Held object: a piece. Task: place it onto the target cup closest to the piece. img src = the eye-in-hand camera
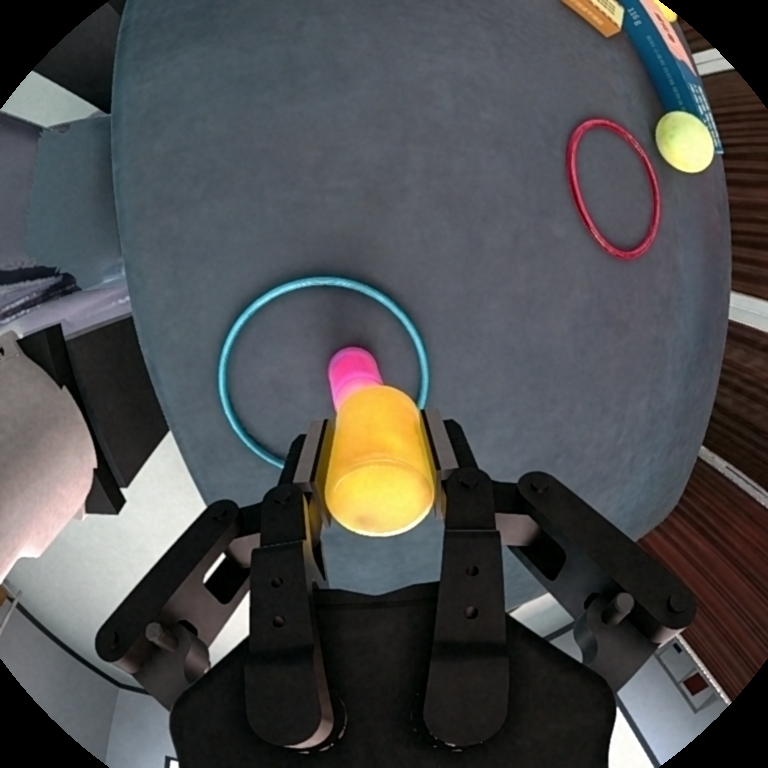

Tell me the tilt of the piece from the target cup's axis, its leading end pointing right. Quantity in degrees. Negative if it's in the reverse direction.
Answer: 8.5
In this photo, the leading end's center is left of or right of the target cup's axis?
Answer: right
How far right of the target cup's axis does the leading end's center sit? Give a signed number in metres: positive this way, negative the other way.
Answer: 0.004
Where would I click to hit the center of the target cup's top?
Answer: (361, 403)
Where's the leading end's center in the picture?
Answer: (378, 424)
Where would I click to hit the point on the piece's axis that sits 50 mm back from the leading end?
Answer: (379, 499)
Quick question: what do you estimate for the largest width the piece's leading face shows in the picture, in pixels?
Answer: 84 px
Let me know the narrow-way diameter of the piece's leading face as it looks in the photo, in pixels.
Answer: 74 px
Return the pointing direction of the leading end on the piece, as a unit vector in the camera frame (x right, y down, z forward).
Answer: [-0.02, -0.36, 0.93]
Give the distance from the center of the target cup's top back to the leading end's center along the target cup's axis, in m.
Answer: 0.028 m
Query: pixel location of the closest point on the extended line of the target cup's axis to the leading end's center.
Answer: (369, 429)
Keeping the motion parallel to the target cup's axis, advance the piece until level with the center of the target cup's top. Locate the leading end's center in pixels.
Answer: (369, 399)
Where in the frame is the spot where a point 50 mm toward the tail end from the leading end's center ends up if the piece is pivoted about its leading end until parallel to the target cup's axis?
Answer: (404, 497)
